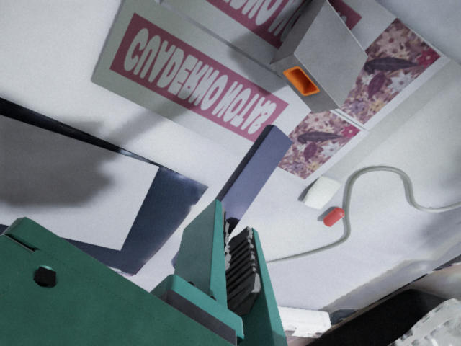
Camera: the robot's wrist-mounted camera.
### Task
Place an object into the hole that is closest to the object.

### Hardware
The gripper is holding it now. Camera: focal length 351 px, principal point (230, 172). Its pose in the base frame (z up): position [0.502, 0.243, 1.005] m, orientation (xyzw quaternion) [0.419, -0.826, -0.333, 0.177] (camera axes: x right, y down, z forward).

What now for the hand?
Swing the object's tail end 4° to the right and 10° toward the viewer, pivoting on its leading end. Twist it 3° clockwise, as seen from its tail end. Shift the object 4.5 mm to the left and 1.9 mm away from the viewer. Then push it straight in.

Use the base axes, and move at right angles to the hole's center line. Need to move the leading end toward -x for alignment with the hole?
no

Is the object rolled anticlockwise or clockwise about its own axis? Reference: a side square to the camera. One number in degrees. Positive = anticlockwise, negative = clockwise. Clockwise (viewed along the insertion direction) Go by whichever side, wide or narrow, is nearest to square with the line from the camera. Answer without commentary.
-25

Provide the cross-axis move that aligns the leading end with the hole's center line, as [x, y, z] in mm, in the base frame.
[2.3, 3.4, -2.7]

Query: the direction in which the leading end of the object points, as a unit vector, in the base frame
[0.05, -0.75, -0.66]
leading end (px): (280, 133)
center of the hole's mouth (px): (301, 81)
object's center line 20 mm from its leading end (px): (260, 162)
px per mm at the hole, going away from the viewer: 1.0
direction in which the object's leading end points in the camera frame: [0.57, -0.81, 0.14]
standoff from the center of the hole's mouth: 37.2 mm
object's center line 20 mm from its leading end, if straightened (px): (263, 162)
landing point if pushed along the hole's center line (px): (308, 83)
